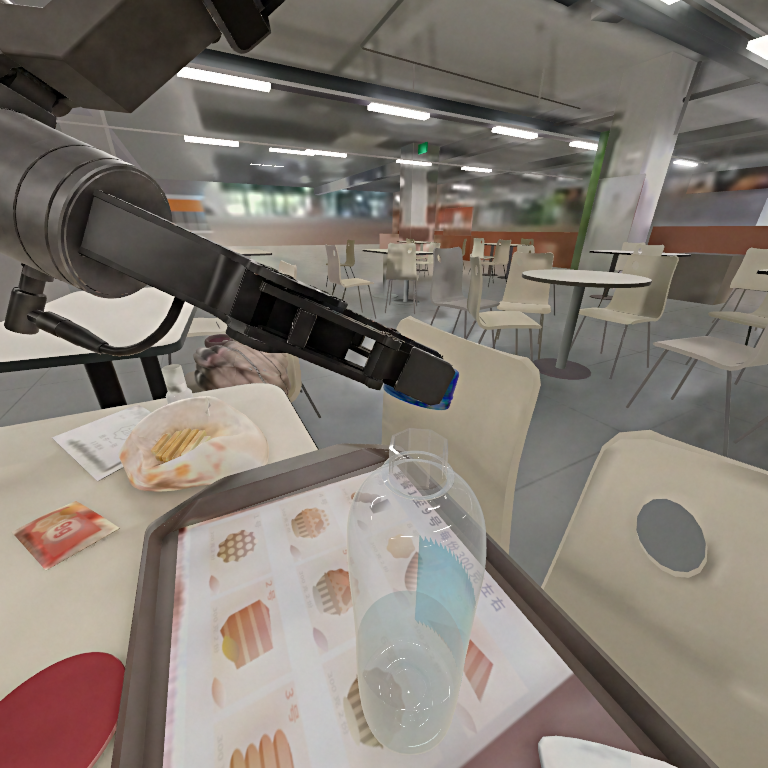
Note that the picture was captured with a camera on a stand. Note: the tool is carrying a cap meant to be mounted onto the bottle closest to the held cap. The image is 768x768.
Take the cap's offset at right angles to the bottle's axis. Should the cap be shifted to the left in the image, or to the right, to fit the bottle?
It should be shifted to the right.

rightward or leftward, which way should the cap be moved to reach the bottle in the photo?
rightward

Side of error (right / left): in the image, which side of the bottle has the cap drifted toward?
Left

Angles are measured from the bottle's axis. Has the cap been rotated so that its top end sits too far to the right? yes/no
yes

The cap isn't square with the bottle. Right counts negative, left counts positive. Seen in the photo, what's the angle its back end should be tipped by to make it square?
14°

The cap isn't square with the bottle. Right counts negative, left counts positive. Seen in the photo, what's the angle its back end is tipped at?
-14°

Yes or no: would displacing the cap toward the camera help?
Yes

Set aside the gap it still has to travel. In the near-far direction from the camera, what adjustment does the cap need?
Move it nearer the camera.

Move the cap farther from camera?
No

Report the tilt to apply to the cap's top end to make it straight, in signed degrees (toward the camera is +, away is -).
+14°

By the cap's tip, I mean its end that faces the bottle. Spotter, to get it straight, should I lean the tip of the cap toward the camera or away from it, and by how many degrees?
Away from the camera, 14°

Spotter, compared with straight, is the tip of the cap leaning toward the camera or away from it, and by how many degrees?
Toward the camera, 14°
